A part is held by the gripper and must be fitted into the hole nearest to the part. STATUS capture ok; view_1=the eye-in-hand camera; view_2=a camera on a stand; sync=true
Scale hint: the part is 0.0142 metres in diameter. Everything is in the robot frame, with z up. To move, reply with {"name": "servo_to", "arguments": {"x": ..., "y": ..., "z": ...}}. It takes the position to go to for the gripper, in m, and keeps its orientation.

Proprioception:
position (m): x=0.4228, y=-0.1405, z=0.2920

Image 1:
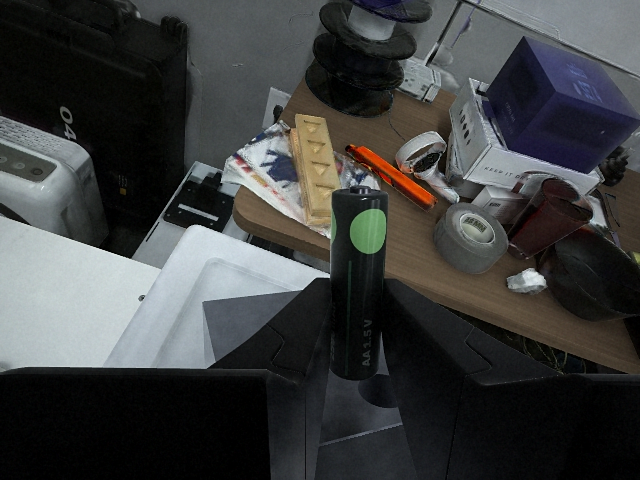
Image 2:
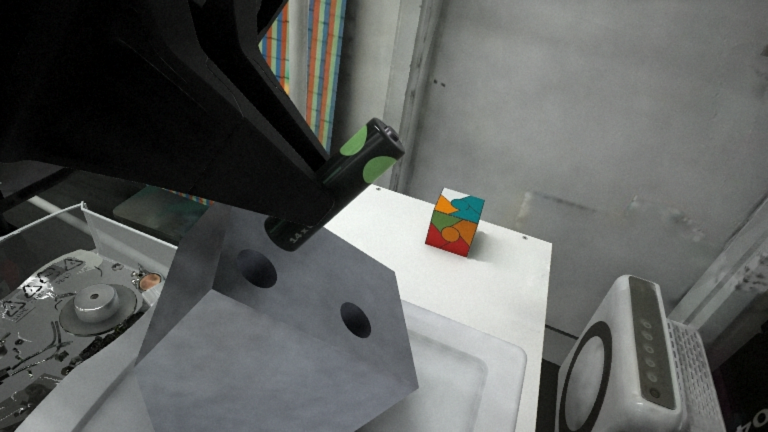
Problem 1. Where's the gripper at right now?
x=0.4228, y=-0.1405, z=0.2920

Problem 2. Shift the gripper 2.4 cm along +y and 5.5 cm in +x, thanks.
{"name": "servo_to", "arguments": {"x": 0.4778, "y": -0.1165, "z": 0.2920}}
